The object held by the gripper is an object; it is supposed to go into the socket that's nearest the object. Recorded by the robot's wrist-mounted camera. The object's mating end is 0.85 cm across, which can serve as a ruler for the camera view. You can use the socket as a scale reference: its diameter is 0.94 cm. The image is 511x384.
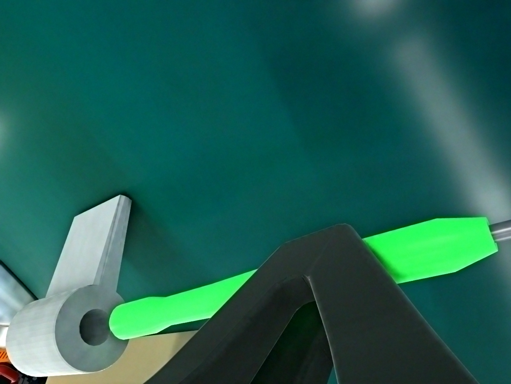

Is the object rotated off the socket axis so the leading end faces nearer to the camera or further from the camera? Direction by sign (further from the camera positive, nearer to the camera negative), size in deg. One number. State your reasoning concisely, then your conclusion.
If it were straight, the object would be seen about 33° from end-on
It's seen about 38° from end-on
Its tail end leans 38 - 33 = 5° further from the camera, so its leading end points nearer to the camera
=> -5
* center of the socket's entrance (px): [95, 327]
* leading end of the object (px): [117, 323]
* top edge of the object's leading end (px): [116, 308]
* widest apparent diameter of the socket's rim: 37 px
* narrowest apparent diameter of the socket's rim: 32 px
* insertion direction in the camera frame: [-0.77, 0.29, 0.57]
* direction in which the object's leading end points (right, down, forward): [-0.80, 0.31, 0.51]
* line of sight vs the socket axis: 31°
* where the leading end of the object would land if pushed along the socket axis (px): [97, 326]
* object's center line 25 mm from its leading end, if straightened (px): [183, 311]
